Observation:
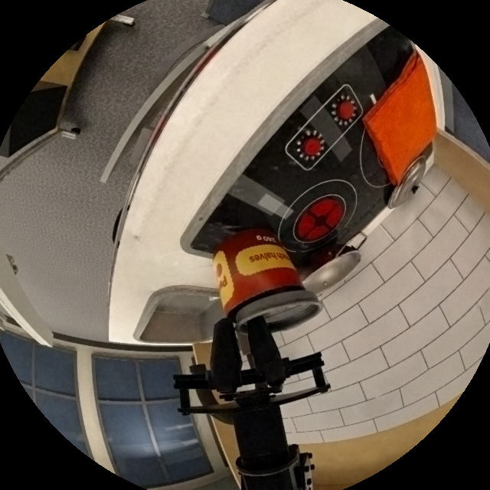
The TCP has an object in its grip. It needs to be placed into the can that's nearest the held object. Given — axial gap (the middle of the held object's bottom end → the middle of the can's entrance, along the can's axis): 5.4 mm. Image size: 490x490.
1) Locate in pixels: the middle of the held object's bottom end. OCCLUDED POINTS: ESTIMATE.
[277, 309]

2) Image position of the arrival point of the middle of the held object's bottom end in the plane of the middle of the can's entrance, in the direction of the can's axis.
[274, 303]

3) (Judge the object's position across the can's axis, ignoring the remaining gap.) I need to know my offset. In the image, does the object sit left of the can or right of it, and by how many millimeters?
Right of it, 6 mm

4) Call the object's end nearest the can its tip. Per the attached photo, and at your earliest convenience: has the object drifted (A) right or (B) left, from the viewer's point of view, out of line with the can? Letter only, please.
A

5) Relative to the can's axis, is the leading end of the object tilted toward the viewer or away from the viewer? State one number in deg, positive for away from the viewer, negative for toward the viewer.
2.5

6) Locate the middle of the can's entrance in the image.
[267, 307]

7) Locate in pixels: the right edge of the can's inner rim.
[304, 291]

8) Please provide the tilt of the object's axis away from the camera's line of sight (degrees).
71.7

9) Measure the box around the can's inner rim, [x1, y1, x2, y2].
[227, 285, 304, 323]

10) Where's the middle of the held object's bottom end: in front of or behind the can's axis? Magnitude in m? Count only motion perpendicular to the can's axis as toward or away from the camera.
Can't tell exactly from this view: probably between 0.005 m in front and 0.006 m behind. A closer look or another angle would help.

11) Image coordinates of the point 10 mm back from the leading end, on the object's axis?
[280, 321]

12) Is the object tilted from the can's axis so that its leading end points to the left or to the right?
Right

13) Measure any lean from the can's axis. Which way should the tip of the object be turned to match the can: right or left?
Left

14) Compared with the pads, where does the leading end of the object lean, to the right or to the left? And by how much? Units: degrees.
0.1° left

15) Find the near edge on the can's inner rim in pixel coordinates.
[260, 293]
